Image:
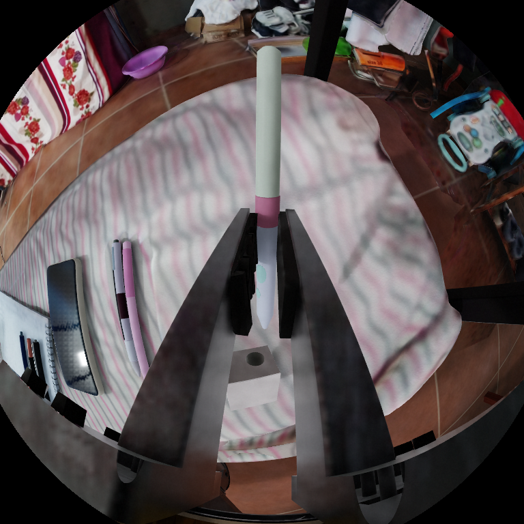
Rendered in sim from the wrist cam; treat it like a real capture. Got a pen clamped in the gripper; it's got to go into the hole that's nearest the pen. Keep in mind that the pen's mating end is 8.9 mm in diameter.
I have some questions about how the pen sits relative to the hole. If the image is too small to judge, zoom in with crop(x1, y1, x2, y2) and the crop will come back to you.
crop(210, 270, 320, 380)
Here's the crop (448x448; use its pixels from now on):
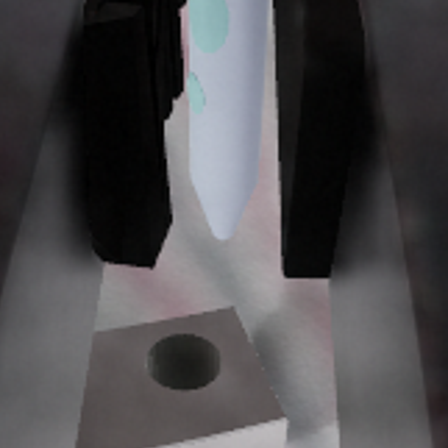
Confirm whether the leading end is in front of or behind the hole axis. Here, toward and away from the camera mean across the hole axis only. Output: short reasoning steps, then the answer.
Leading end at (223, 231), hole at (184, 361)
Gap along the axis ≈ 21.9 mm
Pushed straight in, it lands at (219, 334)
Its miss has a component of 28.1 px away from the viewer
Scale that way ≈ 4.75 px/mm
Offset = 28.1 / 4.75 = 5.9 mm
Final answer: behind
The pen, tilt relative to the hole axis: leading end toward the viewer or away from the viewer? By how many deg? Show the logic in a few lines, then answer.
Leading end at (223, 231)
30 mm back along its center line: (227, 68)
If it were straight, that would be at (229, 46)
The difference has a component of 19.3 px toward the viewer
At about 4.06 px/mm, that's 19.3 / 4.06 = 4.8 mm
Its back end leans asin(4.8 / 30) = 9° that way, so its leading end points away from the viewer
Final answer: away, 9°
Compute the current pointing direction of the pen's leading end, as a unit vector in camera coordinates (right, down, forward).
[-0.01, 0.85, 0.53]
